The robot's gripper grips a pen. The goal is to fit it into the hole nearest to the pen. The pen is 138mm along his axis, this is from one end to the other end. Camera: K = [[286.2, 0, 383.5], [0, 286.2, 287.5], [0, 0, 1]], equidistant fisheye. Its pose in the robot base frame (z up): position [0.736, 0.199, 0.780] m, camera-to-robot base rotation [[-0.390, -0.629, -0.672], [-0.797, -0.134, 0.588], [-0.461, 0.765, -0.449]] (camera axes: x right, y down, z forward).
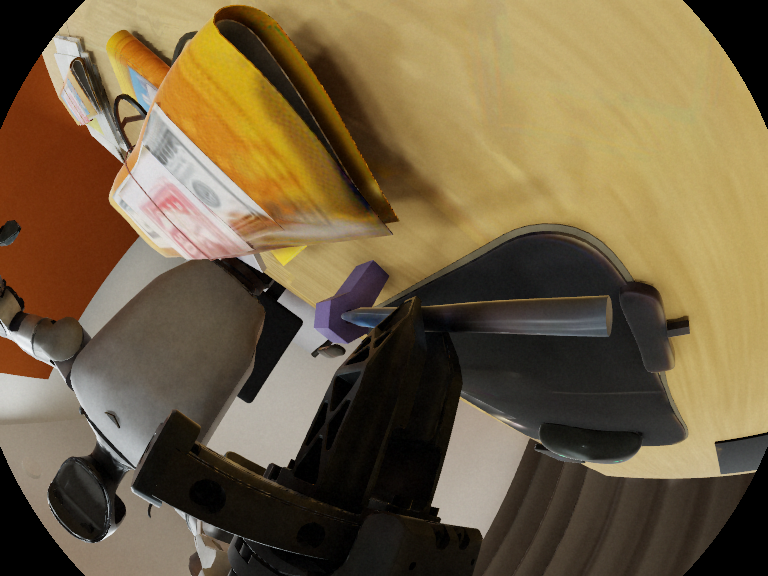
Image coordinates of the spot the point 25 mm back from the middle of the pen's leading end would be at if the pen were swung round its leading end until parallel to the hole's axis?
(366,314)
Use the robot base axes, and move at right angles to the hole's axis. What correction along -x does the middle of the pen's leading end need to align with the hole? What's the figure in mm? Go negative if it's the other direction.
3.9
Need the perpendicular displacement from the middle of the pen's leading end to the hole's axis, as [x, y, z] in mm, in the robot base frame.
[-3.9, -1.7, -2.6]
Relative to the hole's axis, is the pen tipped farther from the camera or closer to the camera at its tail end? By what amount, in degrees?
2° closer
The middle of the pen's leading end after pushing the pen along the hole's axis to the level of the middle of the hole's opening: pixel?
(343,316)
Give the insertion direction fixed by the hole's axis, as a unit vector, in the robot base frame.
[-0.39, 0.92, 0.00]
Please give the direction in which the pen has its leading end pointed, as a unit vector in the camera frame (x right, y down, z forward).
[-0.55, 0.08, 0.83]
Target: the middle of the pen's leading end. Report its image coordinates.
(344,316)
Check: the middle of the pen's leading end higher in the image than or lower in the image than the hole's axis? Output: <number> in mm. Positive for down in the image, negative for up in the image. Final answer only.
-0.7
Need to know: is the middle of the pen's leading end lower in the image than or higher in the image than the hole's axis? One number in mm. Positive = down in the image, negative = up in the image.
-0.7
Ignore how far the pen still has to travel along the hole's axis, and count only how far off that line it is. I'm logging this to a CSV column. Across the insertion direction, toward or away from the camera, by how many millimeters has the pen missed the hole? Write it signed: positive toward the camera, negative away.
4.9
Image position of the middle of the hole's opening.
(350,317)
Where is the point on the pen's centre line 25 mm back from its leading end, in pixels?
(365,316)
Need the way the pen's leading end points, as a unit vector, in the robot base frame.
[-0.39, 0.92, -0.06]
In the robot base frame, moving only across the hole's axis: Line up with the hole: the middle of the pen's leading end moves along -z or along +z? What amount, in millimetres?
2.6 mm -z
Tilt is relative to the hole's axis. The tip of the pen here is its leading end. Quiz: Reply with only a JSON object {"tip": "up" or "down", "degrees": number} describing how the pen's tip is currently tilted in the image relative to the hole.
{"tip": "up", "degrees": 3}
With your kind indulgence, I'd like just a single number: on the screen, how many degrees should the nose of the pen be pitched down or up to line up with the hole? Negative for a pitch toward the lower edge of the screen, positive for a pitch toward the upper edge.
-3°
